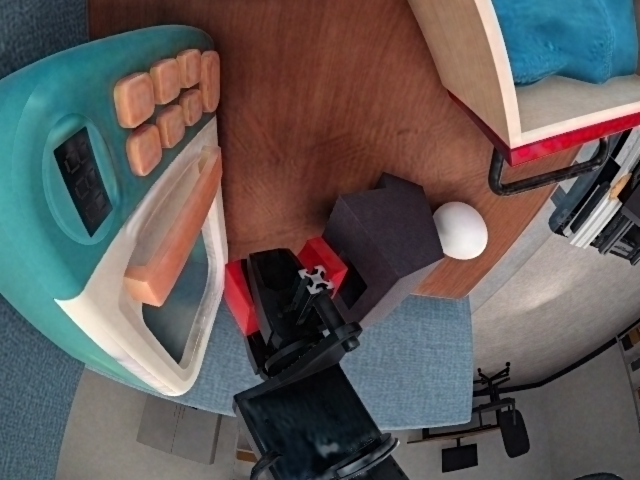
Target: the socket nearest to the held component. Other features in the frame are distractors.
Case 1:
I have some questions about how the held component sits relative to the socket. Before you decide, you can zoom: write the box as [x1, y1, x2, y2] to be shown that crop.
[190, 160, 400, 370]
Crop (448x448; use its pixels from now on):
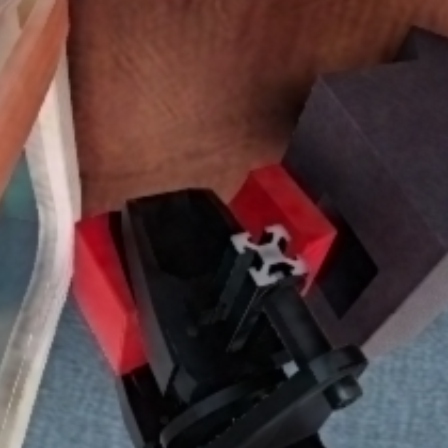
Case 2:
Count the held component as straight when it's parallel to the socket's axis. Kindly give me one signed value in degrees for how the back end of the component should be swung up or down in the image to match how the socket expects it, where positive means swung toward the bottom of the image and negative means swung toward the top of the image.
-3°
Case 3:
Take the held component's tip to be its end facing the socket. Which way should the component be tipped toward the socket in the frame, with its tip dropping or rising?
dropping
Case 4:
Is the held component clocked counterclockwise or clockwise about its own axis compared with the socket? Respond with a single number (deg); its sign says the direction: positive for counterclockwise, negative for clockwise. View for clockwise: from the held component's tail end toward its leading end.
6
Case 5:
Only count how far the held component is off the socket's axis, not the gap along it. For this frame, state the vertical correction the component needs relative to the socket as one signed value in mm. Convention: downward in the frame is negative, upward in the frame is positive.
-11.3 mm
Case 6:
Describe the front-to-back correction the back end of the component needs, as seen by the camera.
Leaning away from the camera
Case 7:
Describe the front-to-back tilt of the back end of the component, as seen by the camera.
Leaning toward the camera
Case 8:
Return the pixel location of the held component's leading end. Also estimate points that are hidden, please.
[292, 230]
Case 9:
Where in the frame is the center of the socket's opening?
[332, 258]
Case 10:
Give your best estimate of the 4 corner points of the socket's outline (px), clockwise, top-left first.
[325, 189], [379, 270], [339, 320], [293, 247]
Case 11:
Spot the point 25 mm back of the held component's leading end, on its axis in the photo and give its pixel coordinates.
[218, 258]
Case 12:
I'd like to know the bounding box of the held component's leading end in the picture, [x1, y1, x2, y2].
[253, 161, 339, 295]
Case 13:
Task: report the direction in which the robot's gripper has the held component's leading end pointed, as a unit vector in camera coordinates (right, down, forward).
[0.78, -0.23, 0.58]
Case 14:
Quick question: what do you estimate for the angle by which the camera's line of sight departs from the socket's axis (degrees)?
57
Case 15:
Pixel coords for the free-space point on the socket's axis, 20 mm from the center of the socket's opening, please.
[275, 279]
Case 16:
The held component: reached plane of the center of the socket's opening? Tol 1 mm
no
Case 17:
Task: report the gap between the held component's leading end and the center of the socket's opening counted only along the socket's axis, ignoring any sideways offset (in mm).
10.6
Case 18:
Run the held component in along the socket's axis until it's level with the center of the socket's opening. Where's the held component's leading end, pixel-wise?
[322, 220]
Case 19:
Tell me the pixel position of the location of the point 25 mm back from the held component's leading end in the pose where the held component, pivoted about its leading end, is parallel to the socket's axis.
[213, 255]
